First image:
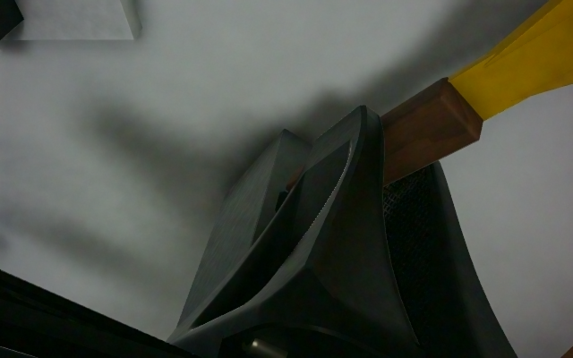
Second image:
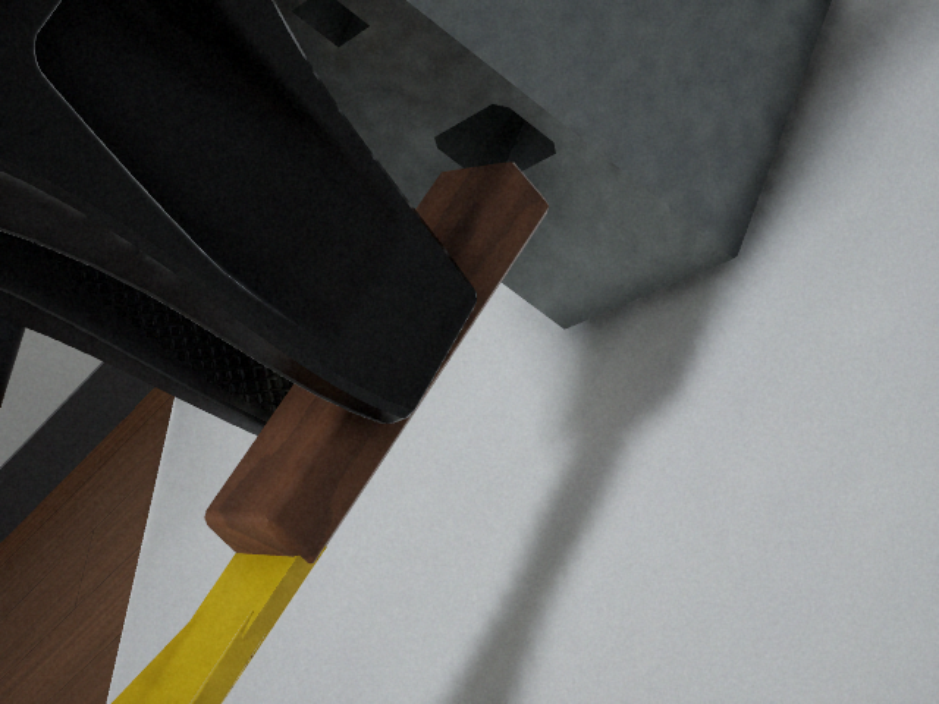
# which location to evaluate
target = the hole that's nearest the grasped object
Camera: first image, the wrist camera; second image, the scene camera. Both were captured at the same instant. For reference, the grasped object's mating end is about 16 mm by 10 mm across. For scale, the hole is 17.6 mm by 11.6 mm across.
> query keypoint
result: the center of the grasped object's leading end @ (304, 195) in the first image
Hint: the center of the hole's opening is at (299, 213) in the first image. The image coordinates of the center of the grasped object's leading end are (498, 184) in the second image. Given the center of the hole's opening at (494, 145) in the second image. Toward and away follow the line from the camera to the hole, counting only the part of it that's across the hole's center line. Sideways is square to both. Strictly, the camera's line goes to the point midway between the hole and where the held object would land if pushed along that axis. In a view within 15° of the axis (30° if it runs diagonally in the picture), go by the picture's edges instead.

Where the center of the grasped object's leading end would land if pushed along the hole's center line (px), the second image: (515, 147)
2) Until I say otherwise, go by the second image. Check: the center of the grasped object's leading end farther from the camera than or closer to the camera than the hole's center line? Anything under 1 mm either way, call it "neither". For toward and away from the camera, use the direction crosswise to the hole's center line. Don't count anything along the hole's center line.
Closer
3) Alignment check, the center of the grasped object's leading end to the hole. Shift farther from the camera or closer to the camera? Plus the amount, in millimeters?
1.5 mm farther
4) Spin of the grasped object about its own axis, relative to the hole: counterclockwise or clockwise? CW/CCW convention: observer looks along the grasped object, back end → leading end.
Clockwise
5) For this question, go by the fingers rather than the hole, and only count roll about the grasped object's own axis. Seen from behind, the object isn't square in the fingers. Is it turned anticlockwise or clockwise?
clockwise
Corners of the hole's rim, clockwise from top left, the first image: (280, 188), (322, 212), (318, 238), (273, 214)
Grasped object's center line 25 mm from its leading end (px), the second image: (405, 322)
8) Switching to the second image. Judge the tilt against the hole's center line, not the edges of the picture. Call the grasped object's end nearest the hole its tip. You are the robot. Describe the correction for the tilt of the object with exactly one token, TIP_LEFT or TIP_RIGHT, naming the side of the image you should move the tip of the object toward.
TIP_LEFT
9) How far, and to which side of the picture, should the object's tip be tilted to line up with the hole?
9° to the left
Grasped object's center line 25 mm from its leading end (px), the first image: (357, 166)
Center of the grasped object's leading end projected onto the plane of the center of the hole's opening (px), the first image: (294, 205)
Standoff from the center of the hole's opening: 6.7 mm
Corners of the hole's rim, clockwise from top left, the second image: (427, 140), (499, 99), (563, 149), (489, 188)
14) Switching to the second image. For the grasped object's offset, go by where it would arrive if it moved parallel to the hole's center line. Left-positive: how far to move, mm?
2.8 mm
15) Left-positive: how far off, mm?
-2.8 mm
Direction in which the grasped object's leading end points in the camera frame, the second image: [0.50, -0.75, 0.43]
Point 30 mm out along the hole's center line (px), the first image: (354, 165)
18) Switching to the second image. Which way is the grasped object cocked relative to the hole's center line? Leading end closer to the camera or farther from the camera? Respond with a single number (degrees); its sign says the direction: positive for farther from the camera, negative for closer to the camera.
-4
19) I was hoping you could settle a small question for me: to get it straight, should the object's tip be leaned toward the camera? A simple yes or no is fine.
No
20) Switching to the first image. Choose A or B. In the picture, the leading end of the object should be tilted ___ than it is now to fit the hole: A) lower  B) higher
A
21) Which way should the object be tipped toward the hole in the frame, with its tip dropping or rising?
dropping
